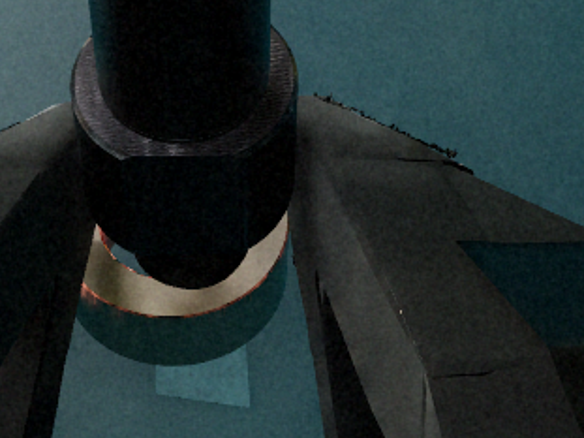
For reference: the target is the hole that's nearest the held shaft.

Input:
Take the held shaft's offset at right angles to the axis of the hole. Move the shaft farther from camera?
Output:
Yes
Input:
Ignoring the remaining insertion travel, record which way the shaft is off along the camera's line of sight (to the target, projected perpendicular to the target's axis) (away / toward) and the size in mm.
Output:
Toward, 7.4 mm
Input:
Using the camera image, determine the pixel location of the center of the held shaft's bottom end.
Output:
x=189, y=247
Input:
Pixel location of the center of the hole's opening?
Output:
x=171, y=217
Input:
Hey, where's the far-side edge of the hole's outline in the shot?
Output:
x=168, y=159
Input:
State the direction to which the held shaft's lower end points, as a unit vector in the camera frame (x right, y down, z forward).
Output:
[0.05, 0.51, 0.86]
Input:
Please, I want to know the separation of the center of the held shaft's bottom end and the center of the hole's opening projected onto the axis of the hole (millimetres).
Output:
5.3
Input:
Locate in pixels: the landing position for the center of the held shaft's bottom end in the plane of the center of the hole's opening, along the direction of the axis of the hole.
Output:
x=190, y=275
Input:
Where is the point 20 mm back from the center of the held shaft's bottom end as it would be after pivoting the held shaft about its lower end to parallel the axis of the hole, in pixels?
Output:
x=184, y=125
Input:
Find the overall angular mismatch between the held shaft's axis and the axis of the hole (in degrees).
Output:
0
